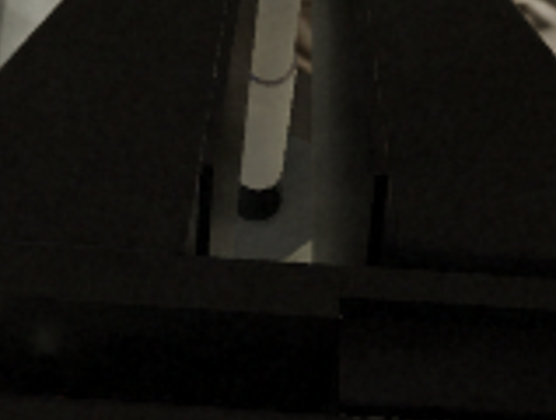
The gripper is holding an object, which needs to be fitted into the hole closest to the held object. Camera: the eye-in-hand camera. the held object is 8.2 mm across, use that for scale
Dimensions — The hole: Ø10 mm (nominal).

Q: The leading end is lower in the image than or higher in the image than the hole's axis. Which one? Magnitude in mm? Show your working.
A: Leading end at [258, 166], hole at [255, 193]
Gap along the axis ≈ 21.5 mm
Pushed straight in, it lands at [256, 191]
Its miss has a component of 2.0 px toward the top of the picture
Scale that way ≈ 5.61 px/mm
Offset = 2.0 / 5.61 = 0.4 mm
Answer: 0.4 mm higher
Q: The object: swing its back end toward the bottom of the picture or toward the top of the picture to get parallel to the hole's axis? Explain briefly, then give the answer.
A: Leading end at [258, 166]
50 mm back along its center line: [269, 58]
If it were straight, that would be at [262, 93]
The difference has a component of 35.9 px toward the top of the picture
At about 6.75 px/mm, that's 35.9 / 6.75 = 5.3 mm
Its back end leans asin(5.3 / 50) = 6° that way, so its leading end points toward the bottom of the picture
Answer: down
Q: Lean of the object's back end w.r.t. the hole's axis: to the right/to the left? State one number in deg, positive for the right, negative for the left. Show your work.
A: Leading end at [258, 166]
50 mm back along its center line: [269, 58]
If it were straight, that would be at [262, 93]
The difference has a component of 7.0 px to the right
At about 6.88 px/mm, that's 7.0 / 6.88 = 1.0 mm
Its back end leans asin(1.0 / 50) = 1° that way, so its leading end points to the left
Answer: +1
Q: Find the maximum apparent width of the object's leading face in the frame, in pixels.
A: 49
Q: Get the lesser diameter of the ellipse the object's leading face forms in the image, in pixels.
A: 47
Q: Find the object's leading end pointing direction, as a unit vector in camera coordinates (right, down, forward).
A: [-0.01, 0.49, 0.87]
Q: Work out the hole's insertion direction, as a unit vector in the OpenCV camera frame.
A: [0.01, 0.39, 0.92]
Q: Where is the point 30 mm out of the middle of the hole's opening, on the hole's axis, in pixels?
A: [257, 157]
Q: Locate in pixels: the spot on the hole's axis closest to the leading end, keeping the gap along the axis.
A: [256, 168]
